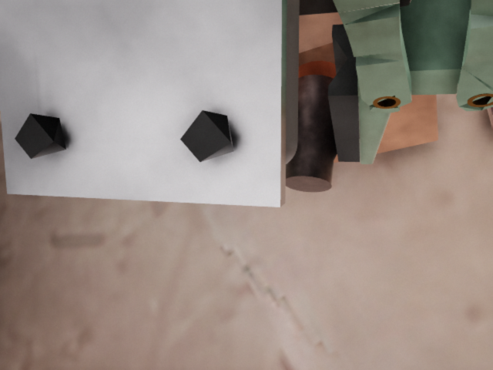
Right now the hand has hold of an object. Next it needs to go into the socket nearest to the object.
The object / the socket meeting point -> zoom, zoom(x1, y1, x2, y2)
zoom(200, 20, 420, 240)
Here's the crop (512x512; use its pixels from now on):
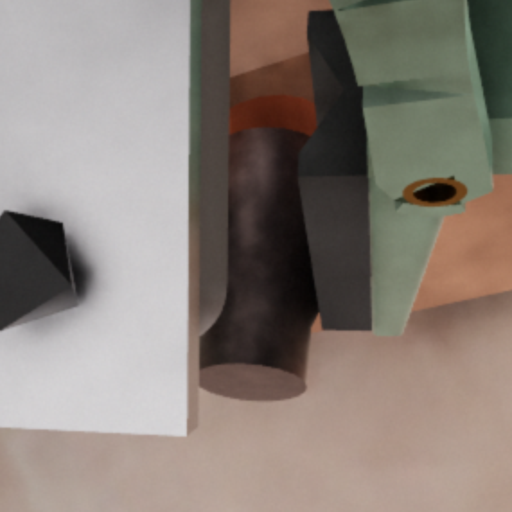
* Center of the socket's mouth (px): [268, 142]
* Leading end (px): [270, 162]
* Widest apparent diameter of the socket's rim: 134 px
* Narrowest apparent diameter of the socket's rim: 88 px
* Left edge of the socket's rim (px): [203, 152]
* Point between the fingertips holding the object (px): [263, 262]
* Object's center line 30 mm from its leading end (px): [254, 334]
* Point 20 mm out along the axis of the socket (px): [279, 242]
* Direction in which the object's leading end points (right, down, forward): [0.13, -0.94, 0.31]
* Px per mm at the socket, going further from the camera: 4.1
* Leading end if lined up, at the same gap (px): [270, 160]
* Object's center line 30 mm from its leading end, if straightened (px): [288, 320]
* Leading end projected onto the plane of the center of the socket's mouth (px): [268, 144]

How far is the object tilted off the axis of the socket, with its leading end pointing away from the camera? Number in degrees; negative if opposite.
-8

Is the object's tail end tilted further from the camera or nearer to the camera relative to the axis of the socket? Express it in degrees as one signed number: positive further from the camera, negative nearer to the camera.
8

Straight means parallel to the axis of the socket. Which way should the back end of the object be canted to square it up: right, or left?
It should be canted right.

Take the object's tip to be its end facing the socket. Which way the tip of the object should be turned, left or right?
It should be turned to the left.
